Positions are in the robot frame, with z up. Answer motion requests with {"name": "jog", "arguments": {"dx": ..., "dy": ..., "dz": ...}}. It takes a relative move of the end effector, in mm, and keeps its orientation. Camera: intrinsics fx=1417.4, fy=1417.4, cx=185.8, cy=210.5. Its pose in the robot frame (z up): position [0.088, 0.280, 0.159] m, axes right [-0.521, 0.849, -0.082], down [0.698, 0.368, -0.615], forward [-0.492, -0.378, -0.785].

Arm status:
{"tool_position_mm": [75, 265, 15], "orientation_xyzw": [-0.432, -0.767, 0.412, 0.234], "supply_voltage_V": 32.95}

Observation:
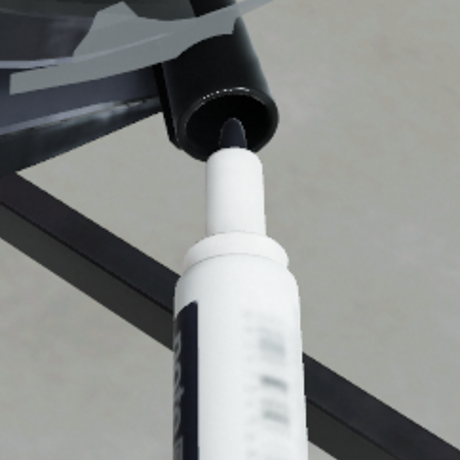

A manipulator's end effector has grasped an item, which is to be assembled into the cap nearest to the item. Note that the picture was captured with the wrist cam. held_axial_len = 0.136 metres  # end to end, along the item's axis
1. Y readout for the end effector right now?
265 mm
